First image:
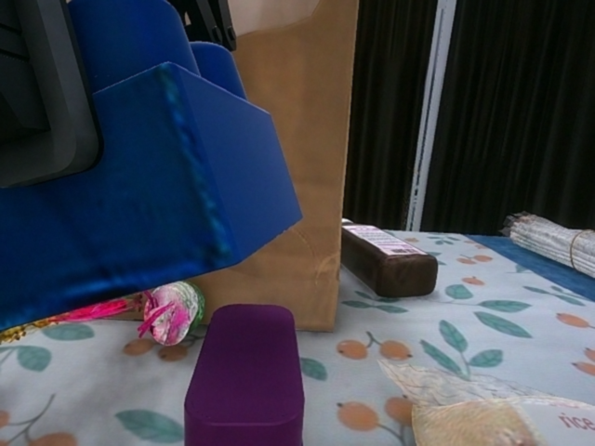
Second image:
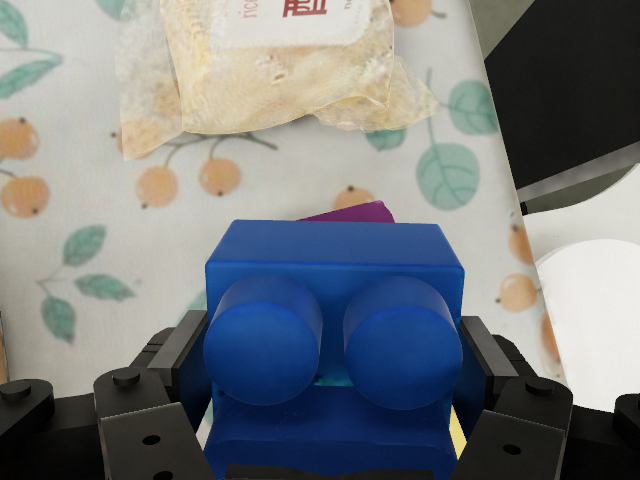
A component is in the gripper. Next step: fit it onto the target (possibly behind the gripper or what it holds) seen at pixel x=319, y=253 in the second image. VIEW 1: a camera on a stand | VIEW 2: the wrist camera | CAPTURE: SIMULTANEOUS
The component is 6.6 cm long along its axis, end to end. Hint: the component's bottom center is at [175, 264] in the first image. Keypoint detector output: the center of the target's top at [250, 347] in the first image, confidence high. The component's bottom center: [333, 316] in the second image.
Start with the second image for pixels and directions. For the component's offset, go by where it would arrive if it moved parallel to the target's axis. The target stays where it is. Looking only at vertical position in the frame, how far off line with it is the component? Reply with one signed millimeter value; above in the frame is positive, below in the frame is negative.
-20.7 mm
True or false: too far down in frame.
True
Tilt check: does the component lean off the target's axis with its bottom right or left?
Right
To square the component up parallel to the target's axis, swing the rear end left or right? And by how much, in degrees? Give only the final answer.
3.7° right
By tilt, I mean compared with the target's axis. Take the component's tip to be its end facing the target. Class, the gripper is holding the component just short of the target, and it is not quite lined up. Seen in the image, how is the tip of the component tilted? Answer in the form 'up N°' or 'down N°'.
up 22.1°
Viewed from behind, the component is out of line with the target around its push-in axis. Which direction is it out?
Clockwise
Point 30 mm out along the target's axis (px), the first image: [254, 245]
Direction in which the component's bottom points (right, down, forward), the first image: [0.30, 0.95, 0.08]
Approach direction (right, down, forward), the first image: [-0.06, 0.97, 0.22]
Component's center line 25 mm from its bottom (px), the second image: [332, 357]
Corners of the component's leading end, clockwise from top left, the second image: [230, 218], [441, 223], [425, 404], [237, 398]
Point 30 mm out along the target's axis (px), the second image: [322, 249]
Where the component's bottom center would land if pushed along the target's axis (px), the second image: [329, 311]
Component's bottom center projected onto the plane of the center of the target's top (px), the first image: [175, 343]
